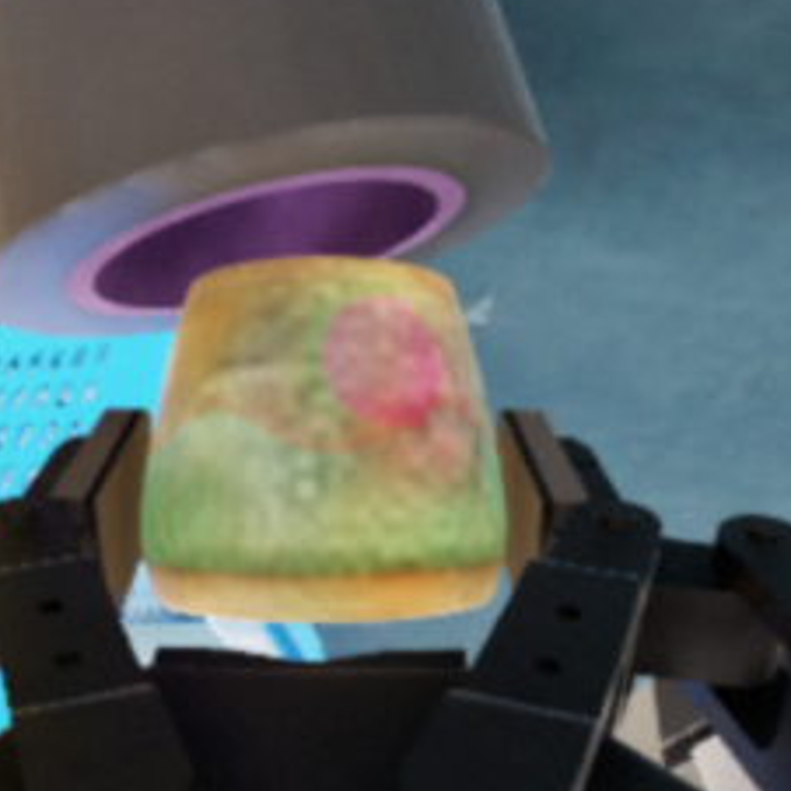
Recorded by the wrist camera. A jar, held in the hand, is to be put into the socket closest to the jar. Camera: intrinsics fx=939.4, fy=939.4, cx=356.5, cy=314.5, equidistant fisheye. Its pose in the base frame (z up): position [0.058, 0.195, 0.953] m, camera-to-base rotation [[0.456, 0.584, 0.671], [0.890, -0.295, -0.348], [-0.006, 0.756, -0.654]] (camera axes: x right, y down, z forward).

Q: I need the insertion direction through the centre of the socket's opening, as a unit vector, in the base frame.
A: [-0.55, -0.01, -0.83]
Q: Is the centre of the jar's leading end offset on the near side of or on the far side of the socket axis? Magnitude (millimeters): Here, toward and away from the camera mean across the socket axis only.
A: Unclear from this view: probably between 6.0 mm to the near side and 4.0 mm to the far side. A closer look or another angle would help.
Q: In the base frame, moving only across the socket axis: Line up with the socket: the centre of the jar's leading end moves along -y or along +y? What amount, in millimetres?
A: 5.7 mm -y
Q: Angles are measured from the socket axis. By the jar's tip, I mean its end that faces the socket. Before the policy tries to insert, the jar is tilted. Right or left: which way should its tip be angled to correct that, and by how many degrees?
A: Left, 14.1 degrees
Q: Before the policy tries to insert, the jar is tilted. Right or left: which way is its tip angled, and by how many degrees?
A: Right, 14.1 degrees
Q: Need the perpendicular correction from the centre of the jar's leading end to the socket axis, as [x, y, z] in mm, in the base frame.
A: [-4.4, -5.7, 3.0]
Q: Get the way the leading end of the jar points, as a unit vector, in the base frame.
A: [-0.46, 0.22, -0.86]
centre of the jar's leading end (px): [321, 285]
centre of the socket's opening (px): [268, 252]
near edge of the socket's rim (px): [249, 197]
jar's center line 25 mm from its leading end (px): [322, 433]
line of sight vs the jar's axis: 77.9°
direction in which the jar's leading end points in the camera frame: [-0.01, -0.98, 0.18]
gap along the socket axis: 7.4 mm
